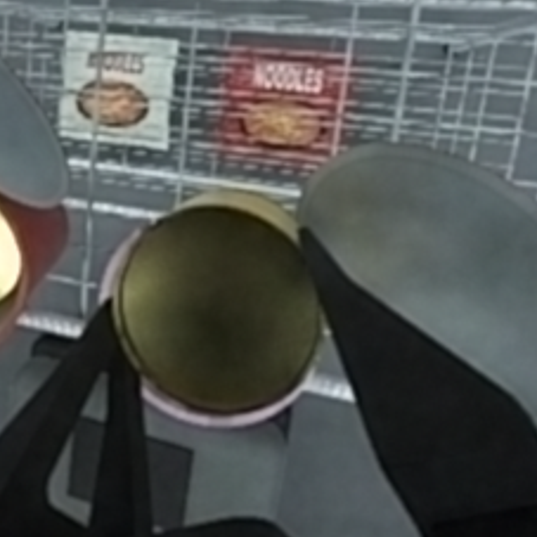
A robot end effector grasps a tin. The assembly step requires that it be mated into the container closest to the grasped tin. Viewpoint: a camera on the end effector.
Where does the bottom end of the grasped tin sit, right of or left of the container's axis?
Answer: Right
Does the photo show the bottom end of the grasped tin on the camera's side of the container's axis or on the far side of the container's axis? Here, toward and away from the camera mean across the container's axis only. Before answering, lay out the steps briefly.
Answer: Leading end at (231, 270), container at (204, 319)
Gap along the axis ≈ 15.7 mm
Pushed straight in, it lands at (235, 256)
Its miss has a component of 70.1 px towards the camera
Scale that way ≈ 2.27 px/mm
Offset = 70.1 / 2.27 = 30.9 mm
Answer: Camera's side
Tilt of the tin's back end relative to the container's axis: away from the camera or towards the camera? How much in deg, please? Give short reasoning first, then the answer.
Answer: If it were straight, the tin would be seen about 22° from end-on
It's seen about 18° from end-on
Its back end leans 22 - 18 = 4° towards the camera, so its leading end points away from the camera
Answer: Towards, 4°
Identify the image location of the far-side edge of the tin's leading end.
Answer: (204, 344)
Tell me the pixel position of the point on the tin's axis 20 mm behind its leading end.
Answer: (223, 288)
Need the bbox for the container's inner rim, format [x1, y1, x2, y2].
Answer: [107, 218, 312, 416]
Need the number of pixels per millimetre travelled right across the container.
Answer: 2.4
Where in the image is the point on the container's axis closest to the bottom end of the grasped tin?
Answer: (197, 338)
